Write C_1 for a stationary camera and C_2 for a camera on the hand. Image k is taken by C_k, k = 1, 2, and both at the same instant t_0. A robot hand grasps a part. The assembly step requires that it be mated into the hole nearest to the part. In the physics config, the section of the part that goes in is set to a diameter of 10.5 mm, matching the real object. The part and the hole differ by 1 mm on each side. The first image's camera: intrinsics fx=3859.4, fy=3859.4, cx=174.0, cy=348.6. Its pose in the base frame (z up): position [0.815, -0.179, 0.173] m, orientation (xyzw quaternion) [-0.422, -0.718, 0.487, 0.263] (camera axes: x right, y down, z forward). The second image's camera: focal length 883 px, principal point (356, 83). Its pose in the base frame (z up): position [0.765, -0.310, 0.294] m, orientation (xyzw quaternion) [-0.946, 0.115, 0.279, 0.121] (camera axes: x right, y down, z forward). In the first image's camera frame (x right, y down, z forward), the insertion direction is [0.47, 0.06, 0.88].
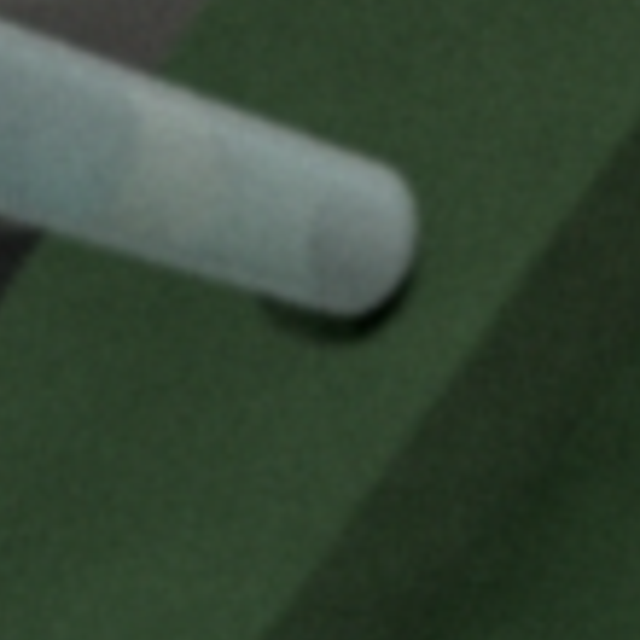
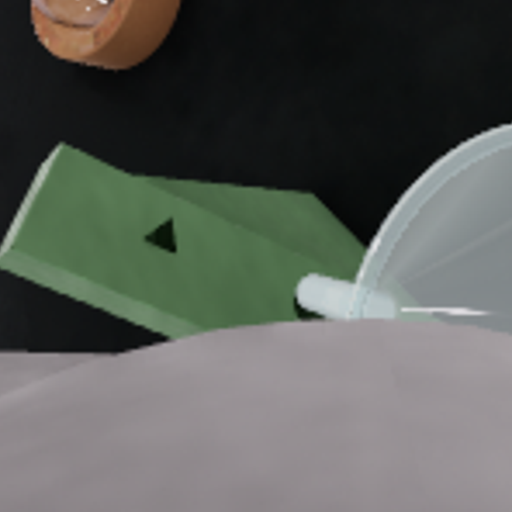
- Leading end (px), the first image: (354, 238)
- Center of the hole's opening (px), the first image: (330, 254)
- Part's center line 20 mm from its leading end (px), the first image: (150, 170)
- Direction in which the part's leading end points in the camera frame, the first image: [0.66, 0.19, 0.73]
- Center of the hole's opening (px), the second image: (312, 303)
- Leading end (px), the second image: (312, 292)
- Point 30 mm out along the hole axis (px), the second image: (365, 289)
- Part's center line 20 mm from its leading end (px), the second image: (343, 301)
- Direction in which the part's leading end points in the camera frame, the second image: [-0.46, 0.08, 0.88]
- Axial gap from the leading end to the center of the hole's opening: 0.32 cm
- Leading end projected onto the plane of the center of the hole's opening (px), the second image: (307, 293)
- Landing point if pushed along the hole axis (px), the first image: (375, 242)

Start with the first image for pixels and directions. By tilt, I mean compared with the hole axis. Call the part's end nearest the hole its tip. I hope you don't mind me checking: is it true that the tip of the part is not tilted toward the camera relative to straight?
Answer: No

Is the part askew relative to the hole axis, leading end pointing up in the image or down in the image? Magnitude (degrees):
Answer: 5° down

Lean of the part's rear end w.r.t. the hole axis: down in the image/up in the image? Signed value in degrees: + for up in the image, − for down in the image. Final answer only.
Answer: 5

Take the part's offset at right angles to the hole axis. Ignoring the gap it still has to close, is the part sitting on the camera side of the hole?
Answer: Yes

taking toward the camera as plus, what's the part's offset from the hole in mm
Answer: +3.1 mm
